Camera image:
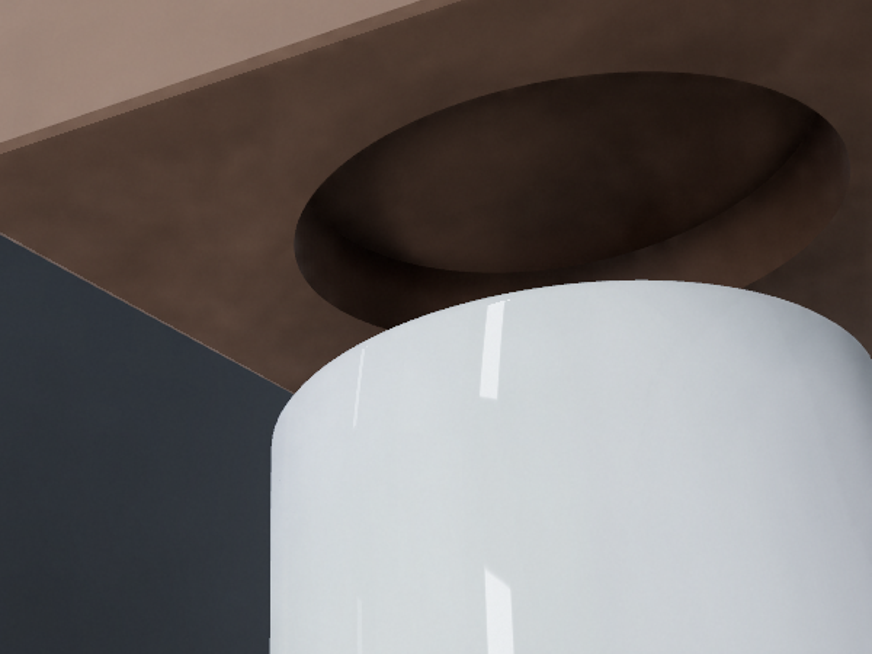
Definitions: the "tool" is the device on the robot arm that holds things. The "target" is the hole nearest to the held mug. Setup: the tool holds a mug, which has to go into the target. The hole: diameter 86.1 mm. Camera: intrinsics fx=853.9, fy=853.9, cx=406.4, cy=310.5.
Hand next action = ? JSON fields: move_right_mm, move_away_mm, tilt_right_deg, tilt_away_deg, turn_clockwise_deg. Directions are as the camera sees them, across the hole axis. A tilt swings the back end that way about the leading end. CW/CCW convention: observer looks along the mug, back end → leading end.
{"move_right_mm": 4.0, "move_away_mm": 0.4, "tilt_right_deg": -1, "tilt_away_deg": 11, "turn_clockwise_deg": 0}

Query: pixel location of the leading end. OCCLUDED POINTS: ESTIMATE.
[562, 445]

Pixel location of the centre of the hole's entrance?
[560, 245]

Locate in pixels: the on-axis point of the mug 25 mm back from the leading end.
[589, 619]

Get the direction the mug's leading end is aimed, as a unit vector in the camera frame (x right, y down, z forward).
[-0.04, -0.83, 0.56]

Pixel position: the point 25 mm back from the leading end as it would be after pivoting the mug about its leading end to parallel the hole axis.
[587, 625]

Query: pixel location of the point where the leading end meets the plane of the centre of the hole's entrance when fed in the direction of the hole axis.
[536, 248]
